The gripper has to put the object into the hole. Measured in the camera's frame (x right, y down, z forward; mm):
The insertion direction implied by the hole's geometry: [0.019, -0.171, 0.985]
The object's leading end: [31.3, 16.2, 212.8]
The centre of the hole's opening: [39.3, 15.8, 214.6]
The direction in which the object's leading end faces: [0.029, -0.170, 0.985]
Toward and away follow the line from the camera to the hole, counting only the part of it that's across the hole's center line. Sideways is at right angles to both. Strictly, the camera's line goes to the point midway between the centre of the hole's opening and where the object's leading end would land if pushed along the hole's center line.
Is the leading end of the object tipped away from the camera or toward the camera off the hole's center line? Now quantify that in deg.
0°

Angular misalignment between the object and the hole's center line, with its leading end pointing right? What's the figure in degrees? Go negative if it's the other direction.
0

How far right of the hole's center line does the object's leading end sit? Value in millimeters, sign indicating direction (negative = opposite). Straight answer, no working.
-6.9
